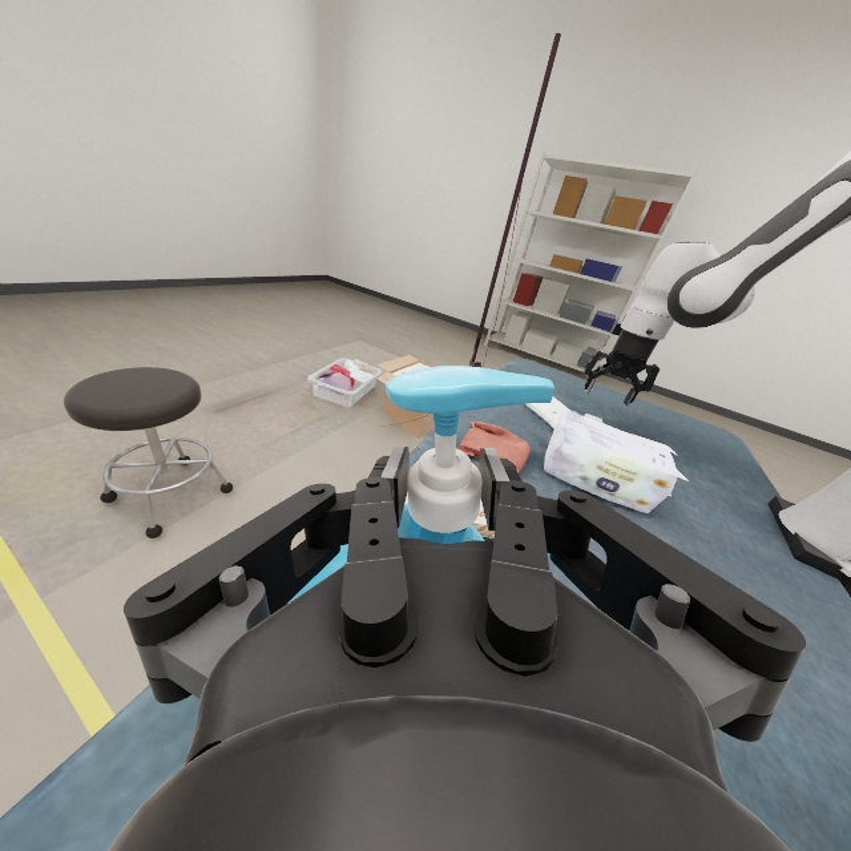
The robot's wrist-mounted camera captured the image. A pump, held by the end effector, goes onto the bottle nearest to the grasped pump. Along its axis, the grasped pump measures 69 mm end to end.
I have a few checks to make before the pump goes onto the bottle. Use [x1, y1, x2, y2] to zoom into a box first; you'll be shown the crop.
[360, 340, 590, 570]
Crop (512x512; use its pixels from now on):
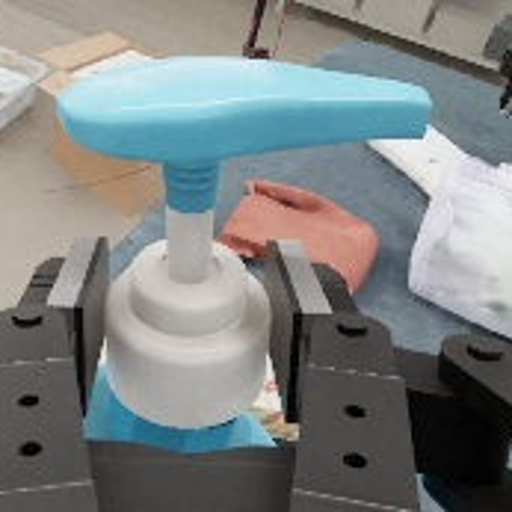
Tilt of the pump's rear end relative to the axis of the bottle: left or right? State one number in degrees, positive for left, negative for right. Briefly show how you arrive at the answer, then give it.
Leading end at (185, 365)
50 mm back along its center line: (191, 168)
If it were straight, that would be at (244, 177)
The difference has a component of 53.7 px left
At about 5.39 px/mm, that's 53.7 / 5.39 = 10.0 mm
Its rear end leans asin(10.0 / 50) = 12° that way, so its leading end points right
Answer: 12
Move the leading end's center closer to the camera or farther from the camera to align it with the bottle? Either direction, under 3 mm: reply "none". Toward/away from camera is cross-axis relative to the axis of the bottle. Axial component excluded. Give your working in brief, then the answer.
Leading end at (185, 365), bottle at (182, 379)
Gap along the axis ≈ 4.3 mm
Pushed straight on, it lands at (181, 378)
Its miss has a component of 0.3 px farther from the camera
Scale that way ≈ 3.26 px/mm
Offset = 0.3 / 3.26 = 0.1 mm
Answer: none
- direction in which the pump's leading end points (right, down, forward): [0.01, 0.86, 0.51]
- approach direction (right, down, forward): [-0.19, 0.83, 0.53]
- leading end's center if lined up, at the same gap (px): (187, 365)
